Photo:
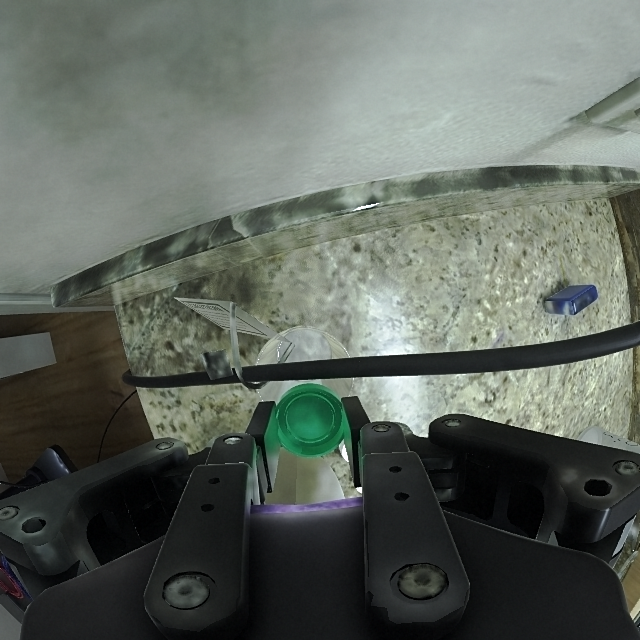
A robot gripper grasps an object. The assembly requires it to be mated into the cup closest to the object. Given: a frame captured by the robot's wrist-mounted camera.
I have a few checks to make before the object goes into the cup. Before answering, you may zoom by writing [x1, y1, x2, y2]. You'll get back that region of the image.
[220, 250, 460, 490]
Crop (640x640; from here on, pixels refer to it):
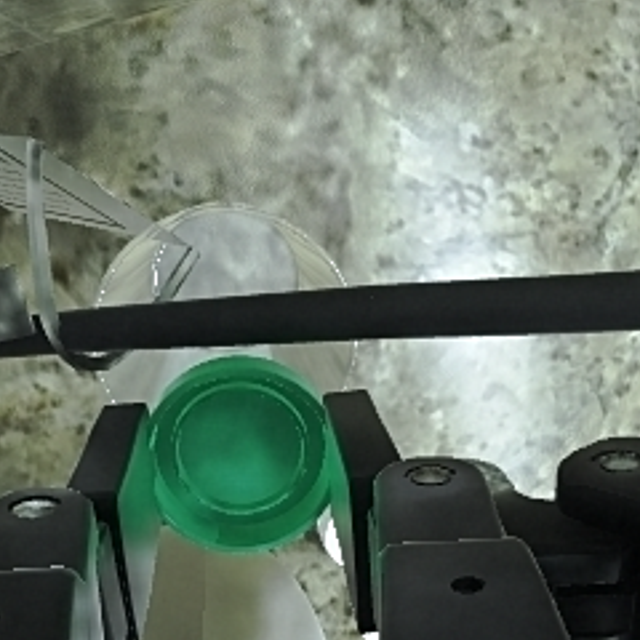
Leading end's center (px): [239, 444]
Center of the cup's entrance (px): [224, 340]
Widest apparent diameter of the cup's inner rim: 255 px
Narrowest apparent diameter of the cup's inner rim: 246 px
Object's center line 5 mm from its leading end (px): [240, 455]
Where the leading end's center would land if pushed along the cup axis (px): [237, 387]
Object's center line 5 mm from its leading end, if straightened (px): [240, 456]
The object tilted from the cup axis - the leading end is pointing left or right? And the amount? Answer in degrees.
Right, 1°
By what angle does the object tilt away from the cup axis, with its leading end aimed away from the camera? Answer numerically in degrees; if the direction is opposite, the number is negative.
2
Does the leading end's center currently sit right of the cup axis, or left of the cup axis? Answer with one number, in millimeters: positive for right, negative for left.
2
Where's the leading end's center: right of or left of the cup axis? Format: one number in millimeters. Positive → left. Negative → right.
-2
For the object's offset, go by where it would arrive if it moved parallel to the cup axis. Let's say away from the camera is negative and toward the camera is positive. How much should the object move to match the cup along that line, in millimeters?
+9 mm
